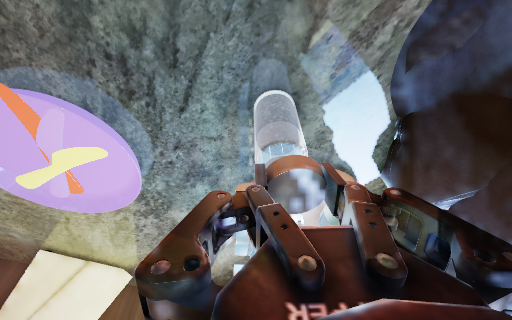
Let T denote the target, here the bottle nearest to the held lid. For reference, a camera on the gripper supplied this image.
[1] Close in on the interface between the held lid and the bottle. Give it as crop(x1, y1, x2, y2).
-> crop(230, 110, 360, 240)
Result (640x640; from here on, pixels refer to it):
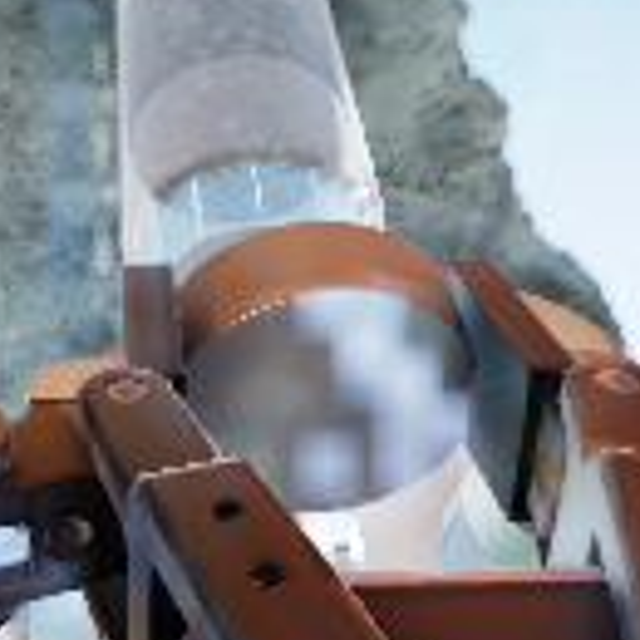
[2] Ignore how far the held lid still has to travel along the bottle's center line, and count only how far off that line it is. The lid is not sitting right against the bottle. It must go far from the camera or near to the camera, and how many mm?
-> Far from the camera, by 2.0 mm.
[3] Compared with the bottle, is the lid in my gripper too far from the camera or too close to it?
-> It's too close to the camera.
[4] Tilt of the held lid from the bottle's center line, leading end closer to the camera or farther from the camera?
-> farther
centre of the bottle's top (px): (261, 304)
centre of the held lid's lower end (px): (306, 336)
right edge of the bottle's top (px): (382, 286)
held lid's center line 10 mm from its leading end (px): (317, 384)
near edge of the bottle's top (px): (246, 219)
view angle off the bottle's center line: 48°
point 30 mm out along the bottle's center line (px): (284, 469)
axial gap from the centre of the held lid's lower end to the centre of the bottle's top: 9.2 mm
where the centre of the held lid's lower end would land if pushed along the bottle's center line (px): (298, 290)
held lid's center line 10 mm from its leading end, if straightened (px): (315, 390)
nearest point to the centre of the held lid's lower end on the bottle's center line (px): (268, 350)
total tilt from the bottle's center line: 7°
